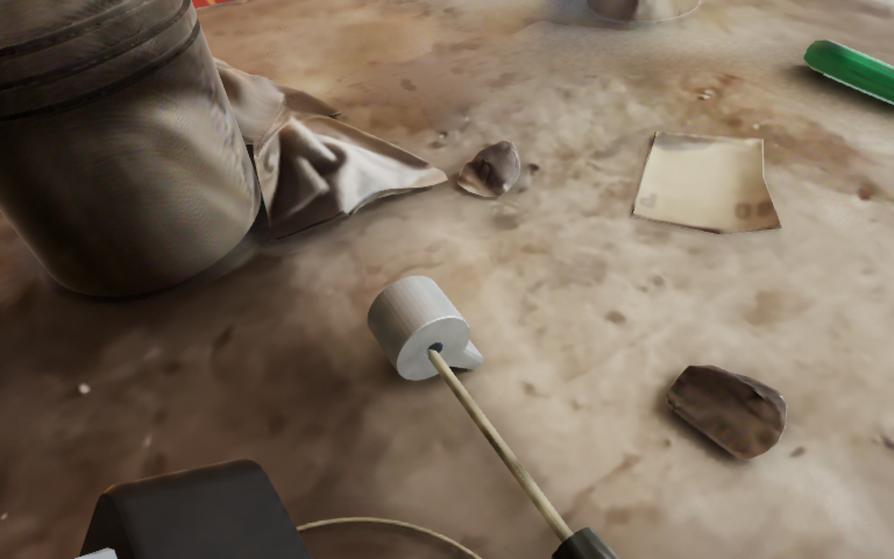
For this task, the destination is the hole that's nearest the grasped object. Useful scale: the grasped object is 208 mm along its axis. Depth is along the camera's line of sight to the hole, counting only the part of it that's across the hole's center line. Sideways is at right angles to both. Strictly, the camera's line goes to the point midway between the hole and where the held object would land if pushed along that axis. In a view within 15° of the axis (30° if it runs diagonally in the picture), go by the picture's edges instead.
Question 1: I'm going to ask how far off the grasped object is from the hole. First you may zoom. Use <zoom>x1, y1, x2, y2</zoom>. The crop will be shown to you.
<zoom>370, 300, 490, 420</zoom>
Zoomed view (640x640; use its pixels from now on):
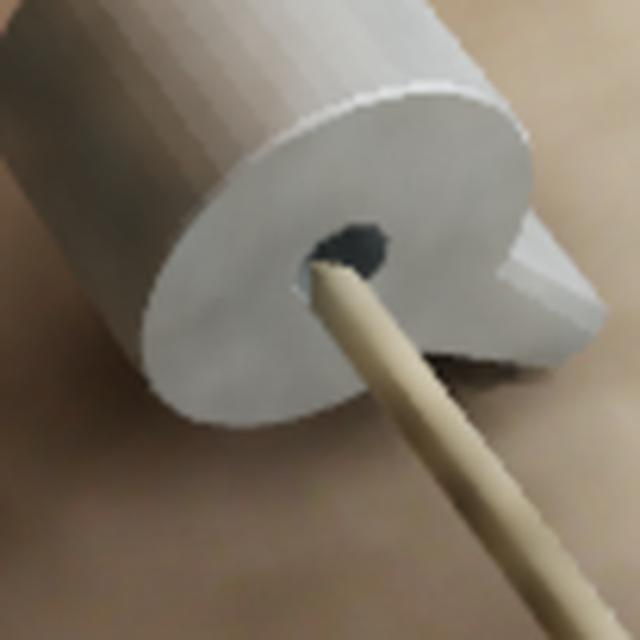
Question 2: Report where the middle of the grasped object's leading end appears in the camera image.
(312,261)
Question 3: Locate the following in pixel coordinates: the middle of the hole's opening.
(342,263)
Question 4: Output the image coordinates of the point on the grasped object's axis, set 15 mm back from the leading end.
(426,417)
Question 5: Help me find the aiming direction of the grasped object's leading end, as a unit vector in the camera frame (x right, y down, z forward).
[-0.51, -0.59, 0.63]
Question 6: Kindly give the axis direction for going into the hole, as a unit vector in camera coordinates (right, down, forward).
[-0.50, -0.60, 0.63]
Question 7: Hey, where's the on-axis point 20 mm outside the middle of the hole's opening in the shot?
(491,471)
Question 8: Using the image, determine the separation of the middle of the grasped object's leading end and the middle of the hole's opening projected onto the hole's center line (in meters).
0.003
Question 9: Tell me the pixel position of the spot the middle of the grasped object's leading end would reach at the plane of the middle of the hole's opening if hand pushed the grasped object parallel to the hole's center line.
(291,233)
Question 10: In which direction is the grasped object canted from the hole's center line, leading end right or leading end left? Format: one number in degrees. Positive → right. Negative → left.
-1
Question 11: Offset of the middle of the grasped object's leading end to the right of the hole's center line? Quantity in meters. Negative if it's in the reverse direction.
-0.002
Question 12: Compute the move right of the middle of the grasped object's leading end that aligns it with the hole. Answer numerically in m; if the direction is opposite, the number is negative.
+0.002
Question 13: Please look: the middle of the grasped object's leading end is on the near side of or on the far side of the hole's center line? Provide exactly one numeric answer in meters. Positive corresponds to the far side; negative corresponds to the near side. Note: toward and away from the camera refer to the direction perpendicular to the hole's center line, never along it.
-0.006
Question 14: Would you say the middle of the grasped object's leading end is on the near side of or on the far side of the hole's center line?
near side
